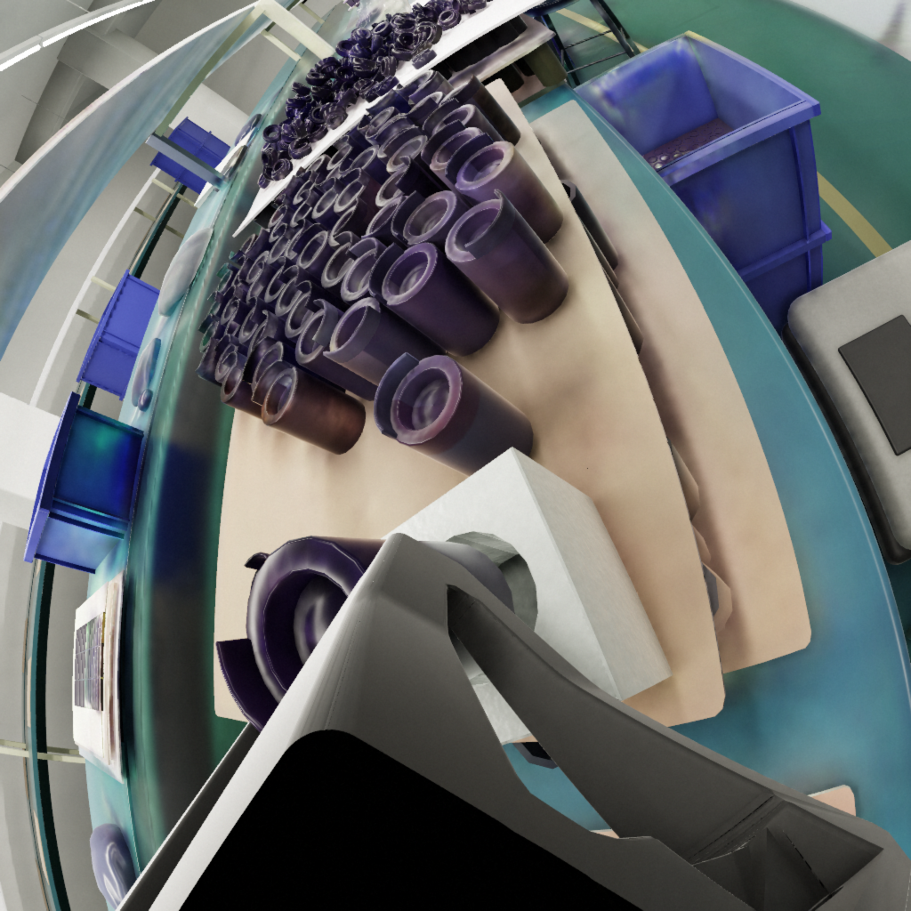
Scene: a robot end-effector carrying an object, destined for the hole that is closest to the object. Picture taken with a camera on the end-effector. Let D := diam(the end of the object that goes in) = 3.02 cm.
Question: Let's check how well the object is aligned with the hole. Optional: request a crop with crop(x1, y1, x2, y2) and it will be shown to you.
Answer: crop(200, 421, 690, 911)
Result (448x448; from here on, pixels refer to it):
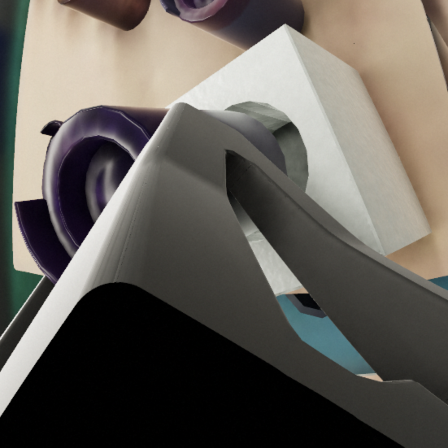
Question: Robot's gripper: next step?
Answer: Tilt the object's tail end 9.3° toward the top of the picture and 10.4° further from the camera, pivoting on its leading end. Move the object 1.7 mm nearer to the camera. Then guide it straight in.
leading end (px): [228, 173]
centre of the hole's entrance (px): [243, 171]
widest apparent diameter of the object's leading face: 126 px
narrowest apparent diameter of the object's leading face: 112 px
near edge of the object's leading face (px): [288, 177]
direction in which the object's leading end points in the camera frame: [0.46, 0.17, 0.87]
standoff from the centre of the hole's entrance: 3.8 mm
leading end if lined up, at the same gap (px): [234, 170]
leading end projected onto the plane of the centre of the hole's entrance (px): [237, 174]
